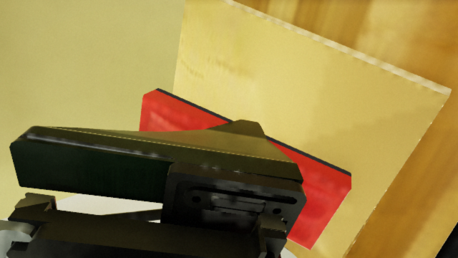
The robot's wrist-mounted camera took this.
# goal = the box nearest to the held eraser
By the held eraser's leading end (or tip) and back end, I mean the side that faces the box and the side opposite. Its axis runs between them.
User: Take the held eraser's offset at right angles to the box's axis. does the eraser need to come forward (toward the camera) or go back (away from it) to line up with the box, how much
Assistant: back, 11.5 mm
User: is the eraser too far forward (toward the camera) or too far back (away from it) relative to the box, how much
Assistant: too far forward, 11.5 mm
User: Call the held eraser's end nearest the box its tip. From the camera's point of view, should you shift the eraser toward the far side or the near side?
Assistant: The far side
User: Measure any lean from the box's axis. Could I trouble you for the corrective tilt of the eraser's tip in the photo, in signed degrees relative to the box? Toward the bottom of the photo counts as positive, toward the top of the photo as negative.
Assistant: +18°
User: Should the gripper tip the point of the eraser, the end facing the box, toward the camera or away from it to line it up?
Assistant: Toward the camera
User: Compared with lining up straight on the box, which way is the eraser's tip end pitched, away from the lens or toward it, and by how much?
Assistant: Away from the lens, 12°
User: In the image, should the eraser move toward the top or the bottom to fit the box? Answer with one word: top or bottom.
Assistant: top
